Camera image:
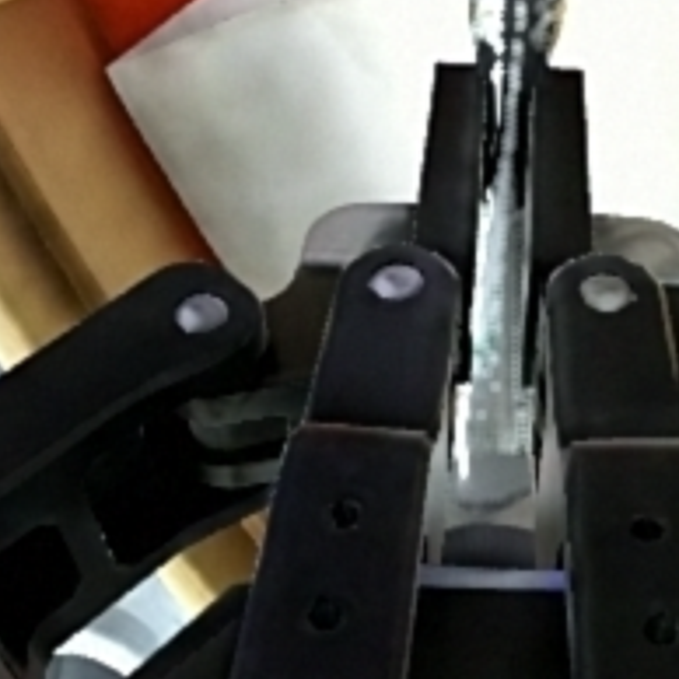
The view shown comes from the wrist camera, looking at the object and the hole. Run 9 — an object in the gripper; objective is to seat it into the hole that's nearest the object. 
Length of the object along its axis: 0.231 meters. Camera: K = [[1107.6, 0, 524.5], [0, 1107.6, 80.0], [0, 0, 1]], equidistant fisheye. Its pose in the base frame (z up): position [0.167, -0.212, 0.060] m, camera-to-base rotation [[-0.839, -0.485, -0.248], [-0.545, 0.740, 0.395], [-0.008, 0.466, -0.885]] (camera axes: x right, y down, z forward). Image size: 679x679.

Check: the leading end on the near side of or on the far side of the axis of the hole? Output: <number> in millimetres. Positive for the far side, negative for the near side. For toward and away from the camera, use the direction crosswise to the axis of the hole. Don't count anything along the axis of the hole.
2.6

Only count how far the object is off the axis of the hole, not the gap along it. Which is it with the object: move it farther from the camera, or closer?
Move it closer to the camera, 2.6 mm.

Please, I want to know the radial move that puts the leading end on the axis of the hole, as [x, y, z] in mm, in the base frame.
[-3.4, -1.9, 2.7]

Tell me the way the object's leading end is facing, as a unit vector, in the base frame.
[-0.49, 0.87, -0.09]

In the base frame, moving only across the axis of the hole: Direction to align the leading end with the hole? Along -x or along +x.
-x

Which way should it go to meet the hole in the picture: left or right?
Right

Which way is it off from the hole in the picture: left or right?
Left

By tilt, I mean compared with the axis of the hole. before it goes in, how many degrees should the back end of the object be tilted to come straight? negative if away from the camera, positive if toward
-5°

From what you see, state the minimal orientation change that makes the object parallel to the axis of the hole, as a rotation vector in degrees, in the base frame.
[5, 3, 0]
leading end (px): [481, 505]
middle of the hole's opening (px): [497, 555]
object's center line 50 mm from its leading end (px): [493, 324]
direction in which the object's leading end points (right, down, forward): [-0.07, 0.84, 0.55]
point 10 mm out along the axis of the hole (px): [500, 524]
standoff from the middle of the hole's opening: 12.2 mm
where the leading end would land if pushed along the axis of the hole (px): [478, 544]
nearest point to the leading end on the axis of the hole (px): [501, 517]
